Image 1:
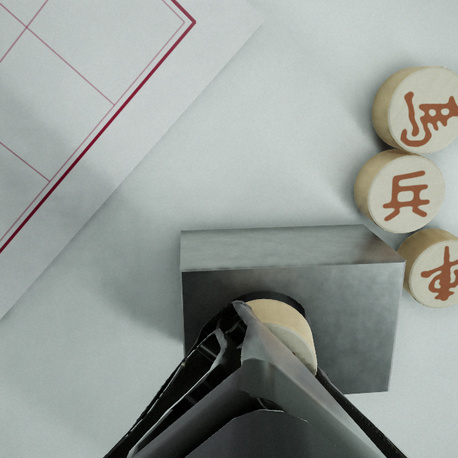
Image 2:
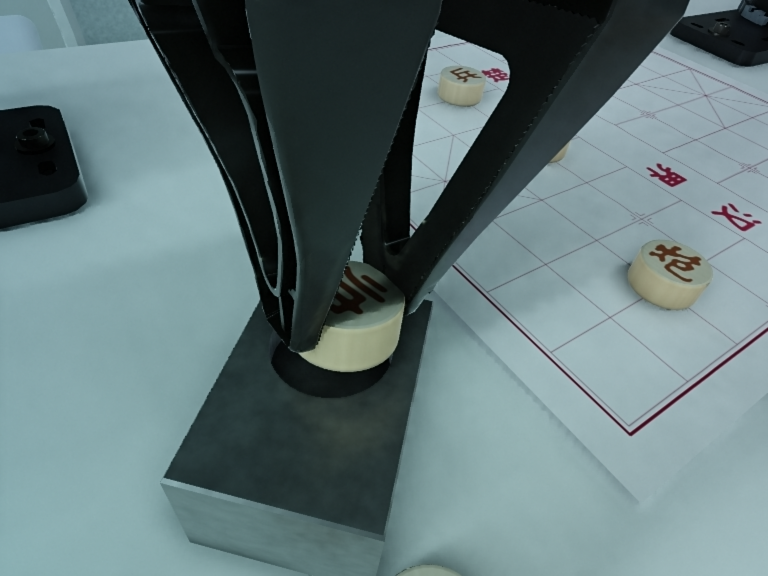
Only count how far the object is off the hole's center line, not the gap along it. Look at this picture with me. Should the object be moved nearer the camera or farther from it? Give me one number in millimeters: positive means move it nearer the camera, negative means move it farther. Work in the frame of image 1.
-2.7 mm

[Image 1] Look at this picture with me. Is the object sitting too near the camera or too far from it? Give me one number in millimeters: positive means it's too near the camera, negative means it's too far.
+2.7 mm

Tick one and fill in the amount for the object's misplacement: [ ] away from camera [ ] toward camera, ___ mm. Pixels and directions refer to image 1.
Toward camera, 2.7 mm

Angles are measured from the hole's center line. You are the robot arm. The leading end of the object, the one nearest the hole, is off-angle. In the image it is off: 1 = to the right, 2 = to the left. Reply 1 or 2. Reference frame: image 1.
1

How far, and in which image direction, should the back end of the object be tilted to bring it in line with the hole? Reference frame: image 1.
9° to the right

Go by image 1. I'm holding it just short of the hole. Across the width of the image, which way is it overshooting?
To the right.

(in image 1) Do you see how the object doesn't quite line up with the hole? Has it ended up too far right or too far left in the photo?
It's ended up too far right.
